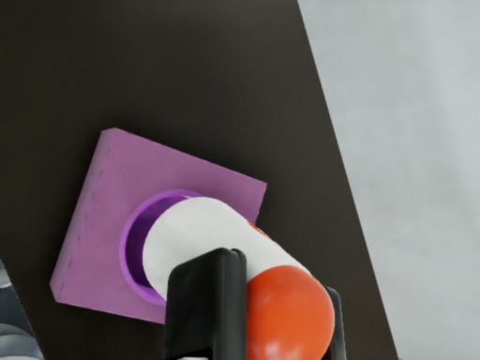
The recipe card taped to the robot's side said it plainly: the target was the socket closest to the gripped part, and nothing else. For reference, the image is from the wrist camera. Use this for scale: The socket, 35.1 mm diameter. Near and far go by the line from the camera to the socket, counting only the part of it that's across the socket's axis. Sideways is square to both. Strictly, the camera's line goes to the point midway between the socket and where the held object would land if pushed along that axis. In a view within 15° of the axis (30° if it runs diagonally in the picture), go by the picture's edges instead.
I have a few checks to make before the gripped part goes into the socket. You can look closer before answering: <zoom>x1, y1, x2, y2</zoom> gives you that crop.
<zoom>50, 90, 320, 360</zoom>
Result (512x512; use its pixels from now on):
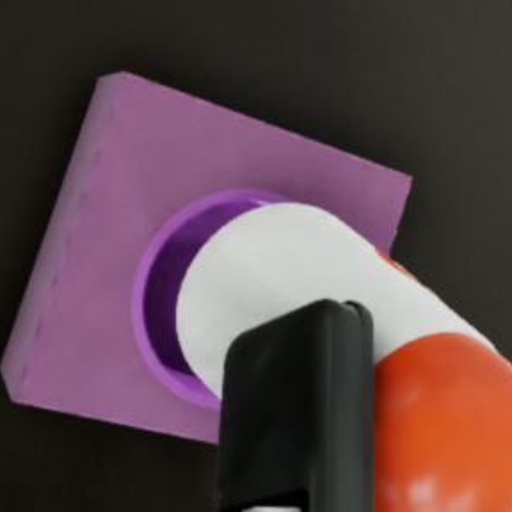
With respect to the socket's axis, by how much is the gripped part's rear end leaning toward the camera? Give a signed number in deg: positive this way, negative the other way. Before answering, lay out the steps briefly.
Leading end at [269, 296]
50 mm back along its center line: [442, 451]
If it were straight, that would be at [409, 363]
The difference has a component of 75.5 px away from the camera
At about 6.92 px/mm, that's 75.5 / 6.92 = 10.9 mm
Its rear end leans asin(10.9 / 50) = 13° that way, so its leading end points toward the camera
=> -13
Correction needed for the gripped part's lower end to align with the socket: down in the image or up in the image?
down
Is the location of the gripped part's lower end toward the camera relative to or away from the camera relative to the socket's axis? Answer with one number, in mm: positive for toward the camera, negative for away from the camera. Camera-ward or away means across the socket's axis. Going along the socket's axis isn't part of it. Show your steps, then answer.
Leading end at [269, 296], socket at [243, 299]
Gap along the axis ≈ 9.0 mm
Pushed straight in, it lands at [252, 288]
Its miss has a component of 2.9 px away from the camera
Scale that way ≈ 5.33 px/mm
Offset = 2.9 / 5.33 = 0.5 mm
=> -0.5
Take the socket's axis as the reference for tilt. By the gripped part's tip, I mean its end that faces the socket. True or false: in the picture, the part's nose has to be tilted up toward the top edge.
False
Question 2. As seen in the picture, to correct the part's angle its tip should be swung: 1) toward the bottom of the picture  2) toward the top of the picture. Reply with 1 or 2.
1
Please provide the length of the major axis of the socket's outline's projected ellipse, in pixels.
203 px
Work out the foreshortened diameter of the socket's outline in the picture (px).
187 px
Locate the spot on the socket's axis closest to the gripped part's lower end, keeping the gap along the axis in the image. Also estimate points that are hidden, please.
[259, 308]
